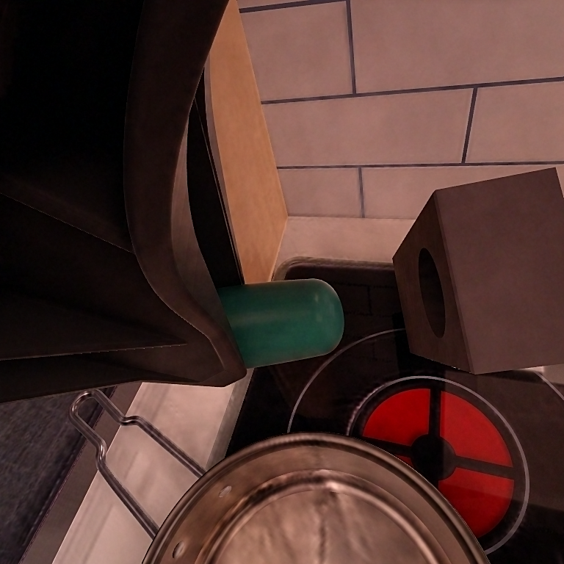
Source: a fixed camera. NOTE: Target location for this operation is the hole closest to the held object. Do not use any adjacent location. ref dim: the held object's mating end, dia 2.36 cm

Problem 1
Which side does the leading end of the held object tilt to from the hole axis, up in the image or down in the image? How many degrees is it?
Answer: 0°

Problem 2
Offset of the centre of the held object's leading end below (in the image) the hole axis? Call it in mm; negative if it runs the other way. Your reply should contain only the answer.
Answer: 2

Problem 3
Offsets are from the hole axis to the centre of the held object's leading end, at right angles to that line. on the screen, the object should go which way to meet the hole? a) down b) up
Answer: b

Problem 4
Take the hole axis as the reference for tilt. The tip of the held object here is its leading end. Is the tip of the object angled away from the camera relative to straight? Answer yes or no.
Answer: no
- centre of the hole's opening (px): (430, 292)
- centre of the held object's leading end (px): (343, 312)
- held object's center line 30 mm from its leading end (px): (245, 326)
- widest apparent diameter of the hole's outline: 92 px
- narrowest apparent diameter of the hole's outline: 21 px
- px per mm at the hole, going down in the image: 3.6
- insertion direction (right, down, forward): [0.98, -0.16, -0.14]
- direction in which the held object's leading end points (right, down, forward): [0.97, -0.16, -0.20]
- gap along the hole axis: 25 mm
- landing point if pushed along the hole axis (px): (431, 299)
